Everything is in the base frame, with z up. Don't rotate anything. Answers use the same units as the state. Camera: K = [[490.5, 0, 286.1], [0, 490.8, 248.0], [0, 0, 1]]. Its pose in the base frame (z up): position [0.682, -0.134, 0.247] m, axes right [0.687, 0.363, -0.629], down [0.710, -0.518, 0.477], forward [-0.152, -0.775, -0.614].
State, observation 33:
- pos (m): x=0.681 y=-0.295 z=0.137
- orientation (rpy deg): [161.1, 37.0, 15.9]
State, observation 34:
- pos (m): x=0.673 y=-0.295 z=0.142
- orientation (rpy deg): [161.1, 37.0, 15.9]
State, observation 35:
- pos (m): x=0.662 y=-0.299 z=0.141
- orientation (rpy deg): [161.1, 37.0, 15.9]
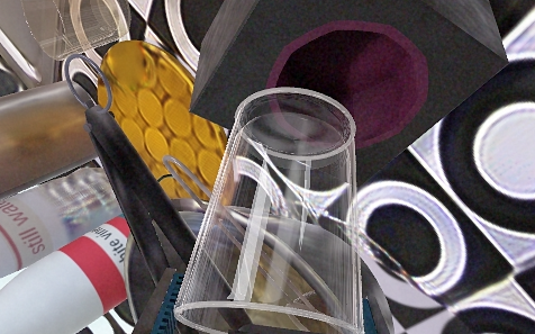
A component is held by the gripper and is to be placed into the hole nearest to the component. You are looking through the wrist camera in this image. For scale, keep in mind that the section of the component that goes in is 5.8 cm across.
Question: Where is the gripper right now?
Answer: x=0.662 y=-0.299 z=0.141
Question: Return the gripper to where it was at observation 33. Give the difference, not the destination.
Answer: x=0.019 y=0.004 z=-0.004
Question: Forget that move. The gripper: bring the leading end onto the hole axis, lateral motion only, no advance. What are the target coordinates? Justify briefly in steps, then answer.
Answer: Now at x=0.662 y=-0.299 z=0.141
Move by x=0.012 y=0.019 z=-0.010
x: 0.662 + 0.012 = 0.674
y: -0.299 + 0.019 = -0.280
z: 0.141 - 0.010 = 0.131
Answer: x=0.674 y=-0.280 z=0.131
